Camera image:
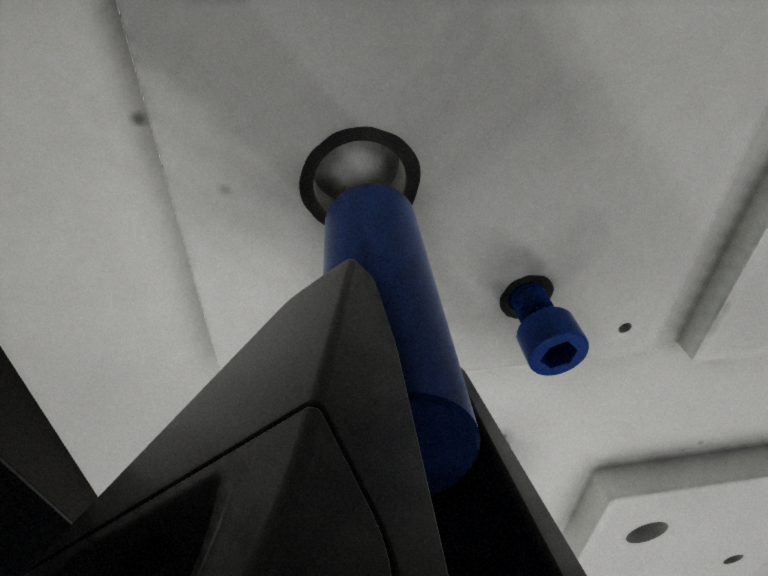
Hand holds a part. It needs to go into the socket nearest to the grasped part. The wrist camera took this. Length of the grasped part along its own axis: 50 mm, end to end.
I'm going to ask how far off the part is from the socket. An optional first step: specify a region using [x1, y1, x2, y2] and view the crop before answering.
[200, 60, 510, 370]
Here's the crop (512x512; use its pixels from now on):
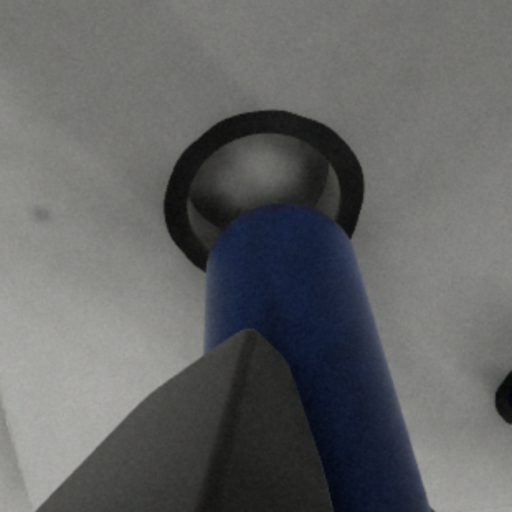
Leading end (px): [281, 272]
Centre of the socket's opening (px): [265, 206]
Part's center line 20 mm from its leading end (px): [295, 377]
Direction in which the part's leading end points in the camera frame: [-0.08, -0.55, 0.83]
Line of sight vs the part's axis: 27°
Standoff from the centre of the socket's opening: 9 mm
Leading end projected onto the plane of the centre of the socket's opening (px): [271, 230]
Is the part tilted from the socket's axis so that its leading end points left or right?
Right
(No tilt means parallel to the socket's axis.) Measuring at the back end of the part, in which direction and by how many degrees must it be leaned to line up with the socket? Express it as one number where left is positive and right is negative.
-3°
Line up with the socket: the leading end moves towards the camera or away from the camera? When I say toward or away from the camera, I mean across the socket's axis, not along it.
Towards
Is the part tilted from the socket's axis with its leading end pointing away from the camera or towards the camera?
Away
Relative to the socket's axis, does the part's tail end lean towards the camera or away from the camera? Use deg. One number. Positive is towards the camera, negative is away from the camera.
+7
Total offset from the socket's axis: 3 mm
